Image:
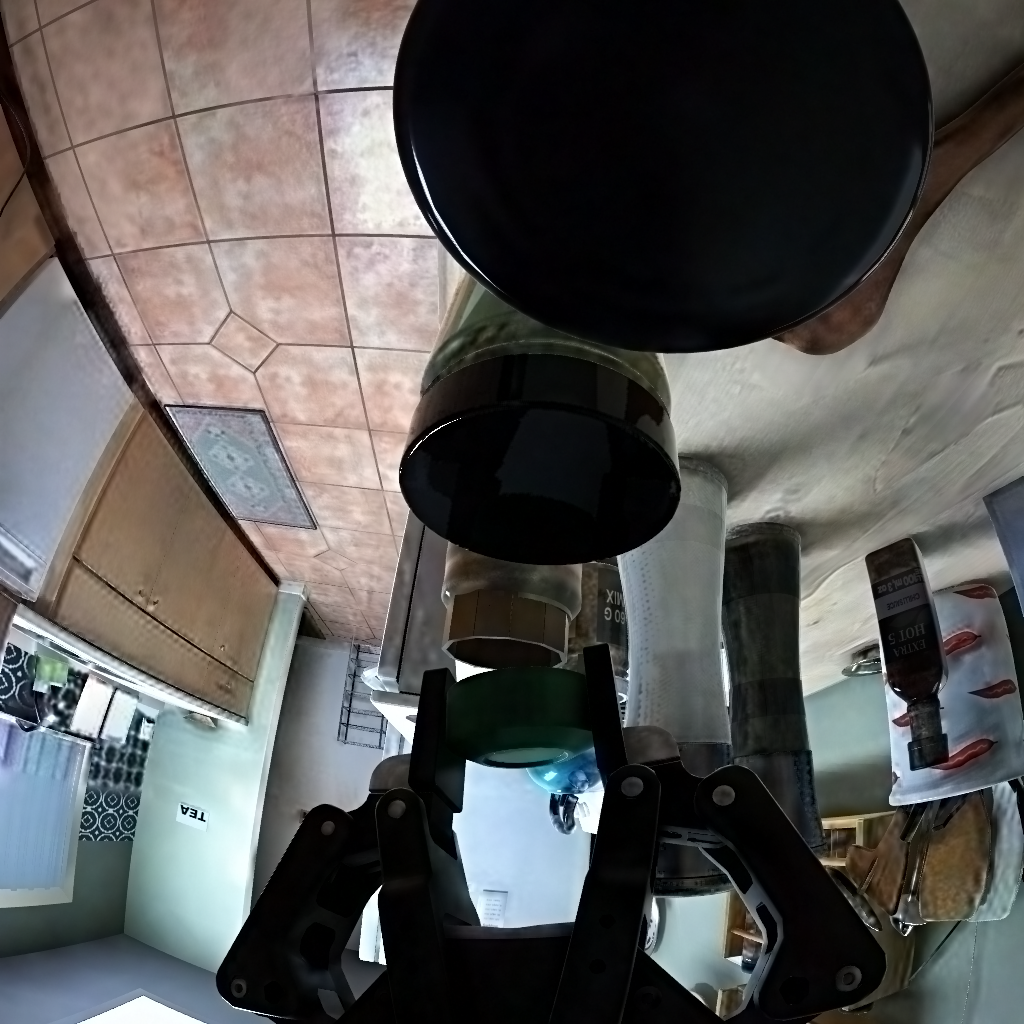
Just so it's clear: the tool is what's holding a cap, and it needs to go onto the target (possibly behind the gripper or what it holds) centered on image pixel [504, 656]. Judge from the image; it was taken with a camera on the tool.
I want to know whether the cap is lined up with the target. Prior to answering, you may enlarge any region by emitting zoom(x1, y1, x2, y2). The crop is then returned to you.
zoom(360, 550, 630, 820)
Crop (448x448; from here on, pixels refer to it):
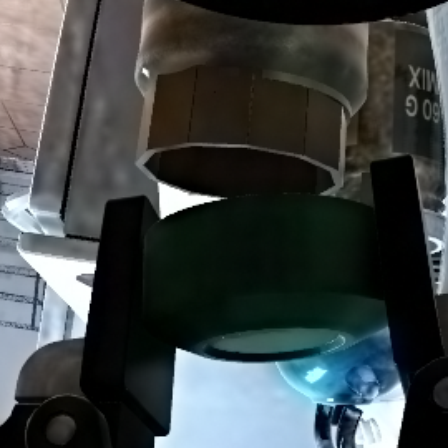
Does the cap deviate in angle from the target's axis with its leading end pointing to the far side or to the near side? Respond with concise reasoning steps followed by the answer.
If it were straight, the cap would be seen about 78° from end-on
It's seen about 70° from end-on
Its back end leans 78 - 70 = 8° to the near side, so its leading end points to the far side
Answer: far side
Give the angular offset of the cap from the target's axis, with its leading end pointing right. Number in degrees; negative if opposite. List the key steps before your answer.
Leading end at (267, 239)
10 mm back along its center line: (270, 296)
If it were straight, that would be at (262, 298)
The difference has a component of 8.3 px right
At about 6.2 px/mm, that's 8.3 / 6.2 = 1.3 mm
Its back end leans asin(1.3 / 10) = 7° that way, so its leading end points left
Answer: -7
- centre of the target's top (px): (239, 176)
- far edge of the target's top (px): (238, 201)
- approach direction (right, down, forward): [0.09, -0.84, 0.53]
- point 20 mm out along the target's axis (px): (227, 292)
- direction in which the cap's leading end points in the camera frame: [-0.05, -0.77, 0.64]
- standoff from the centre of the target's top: 10.2 mm
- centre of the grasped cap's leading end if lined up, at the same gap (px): (233, 234)
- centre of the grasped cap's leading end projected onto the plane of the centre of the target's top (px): (272, 181)
